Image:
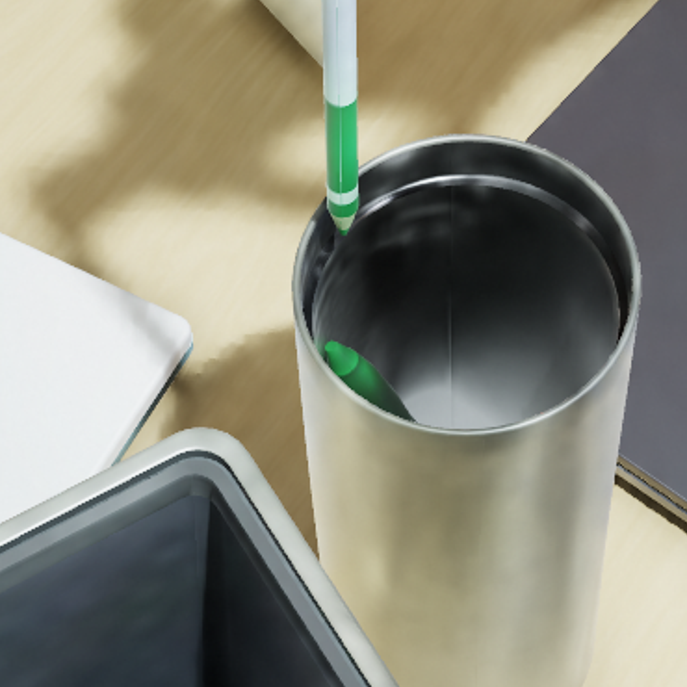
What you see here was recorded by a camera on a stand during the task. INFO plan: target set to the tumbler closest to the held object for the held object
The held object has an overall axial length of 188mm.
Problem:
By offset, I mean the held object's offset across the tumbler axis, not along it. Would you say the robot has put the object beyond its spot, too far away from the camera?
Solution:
Yes
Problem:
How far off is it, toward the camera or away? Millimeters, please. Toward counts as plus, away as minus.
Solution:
-13.6 mm
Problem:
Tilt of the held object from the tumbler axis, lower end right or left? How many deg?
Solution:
Left, 1°
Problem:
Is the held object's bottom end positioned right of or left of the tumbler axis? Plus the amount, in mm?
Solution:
Left, 27.7 mm
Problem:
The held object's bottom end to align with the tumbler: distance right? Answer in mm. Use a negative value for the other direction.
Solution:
27.7
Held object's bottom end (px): (343, 232)
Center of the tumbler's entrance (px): (466, 280)
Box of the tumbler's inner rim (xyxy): [300, 141, 631, 426]
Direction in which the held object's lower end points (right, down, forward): [-0.05, 0.56, 0.83]
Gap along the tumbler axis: 0.2 mm
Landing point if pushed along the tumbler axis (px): (343, 233)
